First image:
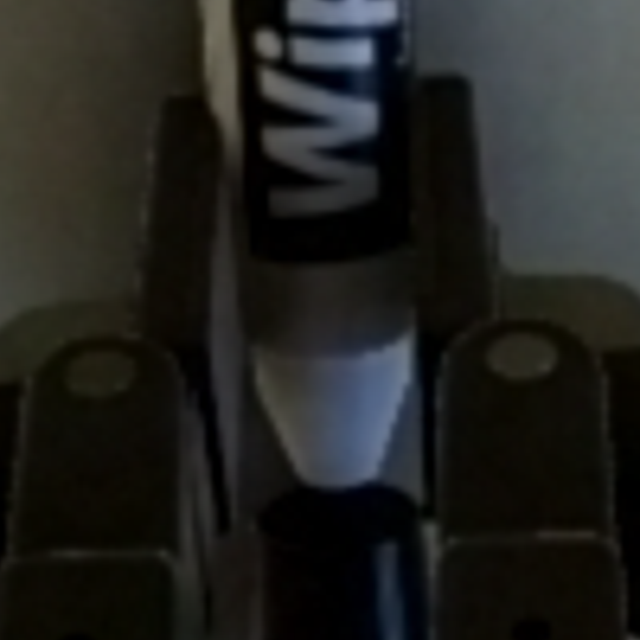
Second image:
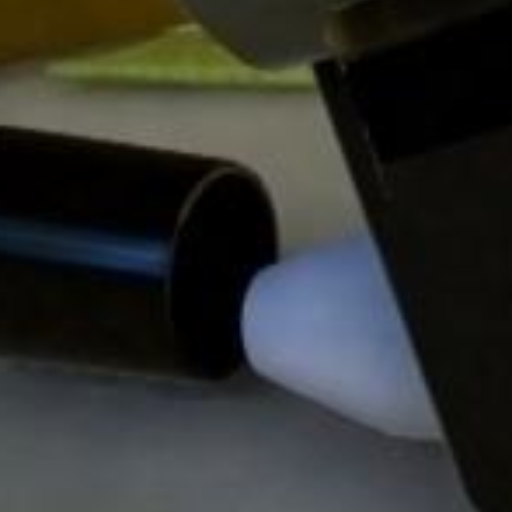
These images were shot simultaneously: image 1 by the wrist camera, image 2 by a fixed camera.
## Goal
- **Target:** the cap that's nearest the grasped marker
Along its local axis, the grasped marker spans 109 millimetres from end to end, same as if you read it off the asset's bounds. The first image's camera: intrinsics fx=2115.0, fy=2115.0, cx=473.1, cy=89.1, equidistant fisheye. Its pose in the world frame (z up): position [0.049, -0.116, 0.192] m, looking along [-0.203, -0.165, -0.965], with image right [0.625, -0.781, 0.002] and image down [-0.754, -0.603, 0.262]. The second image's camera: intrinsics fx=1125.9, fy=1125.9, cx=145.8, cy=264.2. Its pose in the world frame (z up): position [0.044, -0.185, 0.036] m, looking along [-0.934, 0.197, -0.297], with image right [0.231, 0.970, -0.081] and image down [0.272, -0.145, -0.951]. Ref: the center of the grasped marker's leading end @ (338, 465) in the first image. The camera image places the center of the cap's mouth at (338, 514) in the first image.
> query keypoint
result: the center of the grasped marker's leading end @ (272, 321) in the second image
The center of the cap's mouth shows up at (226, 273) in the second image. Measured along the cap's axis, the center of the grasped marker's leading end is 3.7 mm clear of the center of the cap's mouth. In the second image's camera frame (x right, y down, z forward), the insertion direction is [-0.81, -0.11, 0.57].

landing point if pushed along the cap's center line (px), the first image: (341, 500)
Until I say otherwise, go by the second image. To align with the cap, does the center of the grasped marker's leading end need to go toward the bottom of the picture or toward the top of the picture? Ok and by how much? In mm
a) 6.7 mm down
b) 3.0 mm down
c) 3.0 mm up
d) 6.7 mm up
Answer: c
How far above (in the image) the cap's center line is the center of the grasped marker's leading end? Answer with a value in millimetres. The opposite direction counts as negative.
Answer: -3.0
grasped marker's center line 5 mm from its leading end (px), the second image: (334, 324)
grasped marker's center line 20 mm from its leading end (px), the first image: (326, 282)
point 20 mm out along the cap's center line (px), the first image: (323, 321)
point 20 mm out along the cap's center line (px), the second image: (498, 310)
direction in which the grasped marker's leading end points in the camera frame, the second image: [-0.79, 0.00, 0.62]
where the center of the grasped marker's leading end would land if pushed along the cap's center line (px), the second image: (228, 314)
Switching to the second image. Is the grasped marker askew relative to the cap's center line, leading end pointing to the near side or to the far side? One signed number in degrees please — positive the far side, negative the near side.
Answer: 4
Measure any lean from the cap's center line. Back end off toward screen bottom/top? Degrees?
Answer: Toward screen top, 6°
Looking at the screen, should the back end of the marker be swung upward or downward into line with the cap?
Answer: downward
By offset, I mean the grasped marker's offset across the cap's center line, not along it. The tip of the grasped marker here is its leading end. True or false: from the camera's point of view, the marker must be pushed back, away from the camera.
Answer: False
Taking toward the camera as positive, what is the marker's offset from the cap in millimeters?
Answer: -1.1 mm
